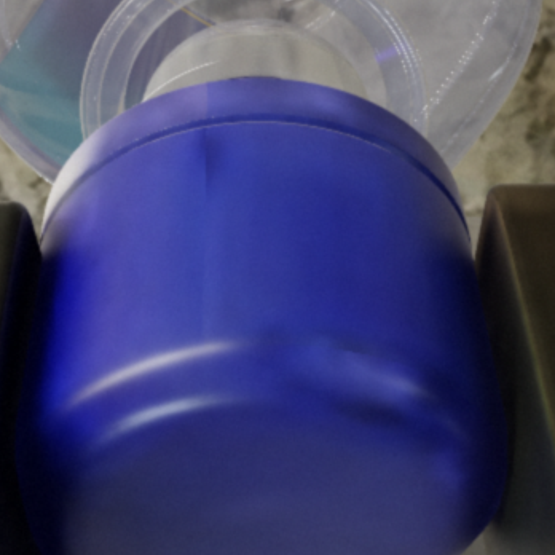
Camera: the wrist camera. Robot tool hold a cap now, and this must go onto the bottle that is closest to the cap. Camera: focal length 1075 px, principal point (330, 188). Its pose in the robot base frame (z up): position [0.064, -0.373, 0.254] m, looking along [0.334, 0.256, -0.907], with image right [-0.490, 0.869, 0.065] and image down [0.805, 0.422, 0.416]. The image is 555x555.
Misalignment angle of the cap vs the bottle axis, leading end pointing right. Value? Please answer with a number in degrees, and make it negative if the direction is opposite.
-1
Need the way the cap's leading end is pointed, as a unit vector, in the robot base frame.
[-0.27, -0.16, -0.95]
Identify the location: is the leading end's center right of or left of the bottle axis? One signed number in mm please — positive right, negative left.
-0.1
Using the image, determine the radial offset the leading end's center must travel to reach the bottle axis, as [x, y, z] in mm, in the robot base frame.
[-0.1, 0.0, 0.0]
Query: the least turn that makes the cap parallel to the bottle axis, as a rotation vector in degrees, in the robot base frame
[9, -16, 0]
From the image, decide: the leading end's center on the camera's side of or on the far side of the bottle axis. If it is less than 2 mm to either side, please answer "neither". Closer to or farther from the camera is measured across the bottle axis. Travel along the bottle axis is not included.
neither
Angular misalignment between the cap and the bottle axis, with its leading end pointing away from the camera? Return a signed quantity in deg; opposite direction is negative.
-18
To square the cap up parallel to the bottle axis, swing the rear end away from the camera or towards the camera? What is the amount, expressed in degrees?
18° towards
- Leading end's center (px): (257, 242)
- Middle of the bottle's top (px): (257, 205)
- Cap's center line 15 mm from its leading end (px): (260, 409)
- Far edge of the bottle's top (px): (258, 342)
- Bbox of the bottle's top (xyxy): [95, 53, 415, 341]
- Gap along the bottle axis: 6.1 mm
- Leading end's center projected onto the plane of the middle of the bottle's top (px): (256, 206)
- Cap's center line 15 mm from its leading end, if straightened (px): (257, 354)
